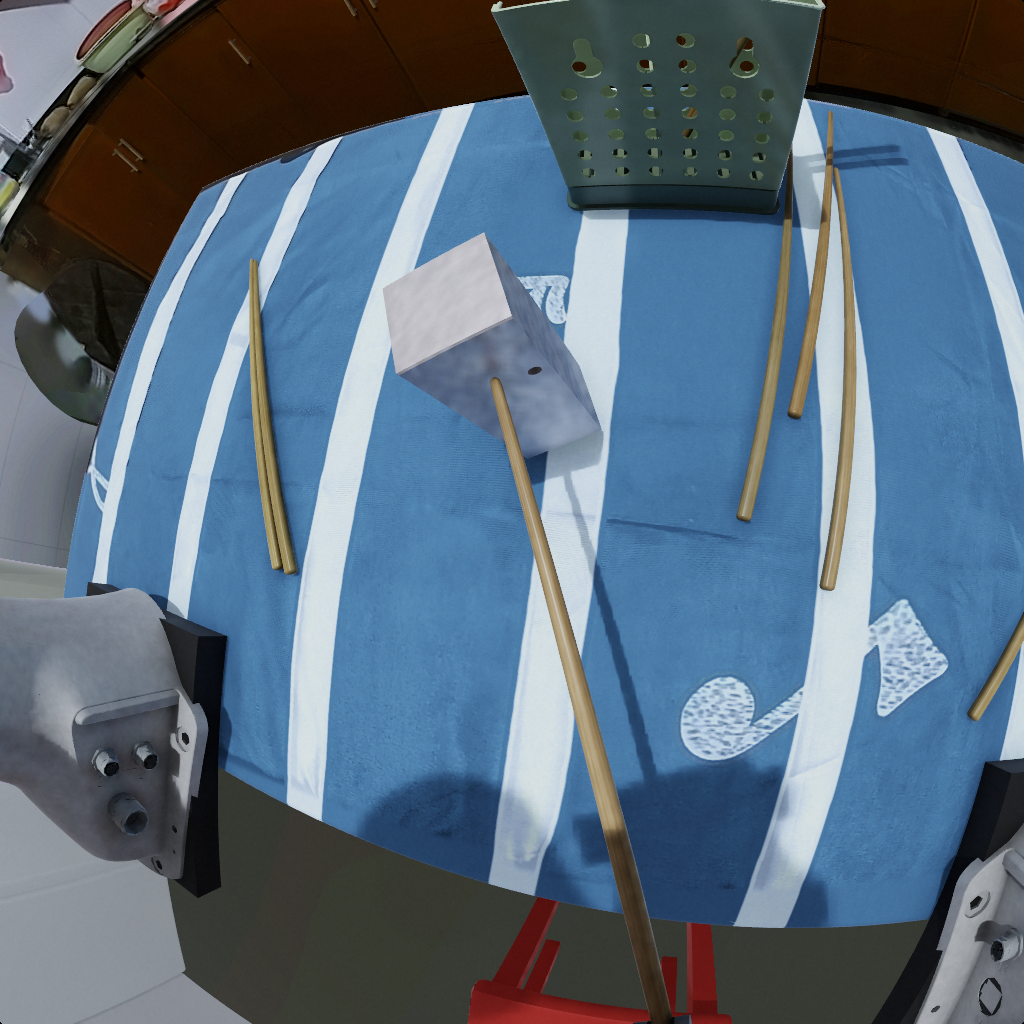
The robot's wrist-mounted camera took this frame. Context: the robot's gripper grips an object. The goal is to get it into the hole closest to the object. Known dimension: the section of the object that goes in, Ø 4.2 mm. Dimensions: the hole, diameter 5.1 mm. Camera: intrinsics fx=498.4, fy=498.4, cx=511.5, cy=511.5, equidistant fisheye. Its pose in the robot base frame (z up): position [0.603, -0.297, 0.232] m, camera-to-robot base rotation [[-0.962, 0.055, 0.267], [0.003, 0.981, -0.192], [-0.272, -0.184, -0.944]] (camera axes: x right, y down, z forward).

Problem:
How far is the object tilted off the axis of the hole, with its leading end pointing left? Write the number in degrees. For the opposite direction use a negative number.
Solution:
+0.2
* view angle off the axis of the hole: 60.5°
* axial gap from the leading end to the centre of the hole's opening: 2 mm
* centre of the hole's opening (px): [534, 370]
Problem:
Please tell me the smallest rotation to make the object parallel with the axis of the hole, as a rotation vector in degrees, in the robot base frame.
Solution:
[-1, 0, 0]
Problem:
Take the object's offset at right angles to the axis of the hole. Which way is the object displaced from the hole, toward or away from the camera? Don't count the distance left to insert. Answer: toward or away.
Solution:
toward
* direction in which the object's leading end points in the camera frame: [-0.24, -0.93, 0.27]
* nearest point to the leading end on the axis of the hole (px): [536, 375]
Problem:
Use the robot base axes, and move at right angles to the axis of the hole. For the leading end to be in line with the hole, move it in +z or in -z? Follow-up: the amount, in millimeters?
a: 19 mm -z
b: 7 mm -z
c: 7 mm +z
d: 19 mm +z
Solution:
b
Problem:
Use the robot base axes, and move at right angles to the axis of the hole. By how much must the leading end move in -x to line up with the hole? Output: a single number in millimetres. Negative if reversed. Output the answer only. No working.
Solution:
+13
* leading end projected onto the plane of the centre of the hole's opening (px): [493, 374]
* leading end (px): [494, 378]
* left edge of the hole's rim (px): [527, 372]
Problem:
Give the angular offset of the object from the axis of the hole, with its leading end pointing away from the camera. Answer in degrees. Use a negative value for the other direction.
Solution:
+1.3
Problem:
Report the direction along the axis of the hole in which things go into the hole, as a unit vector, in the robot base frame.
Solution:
[0.25, -0.97, 0.00]
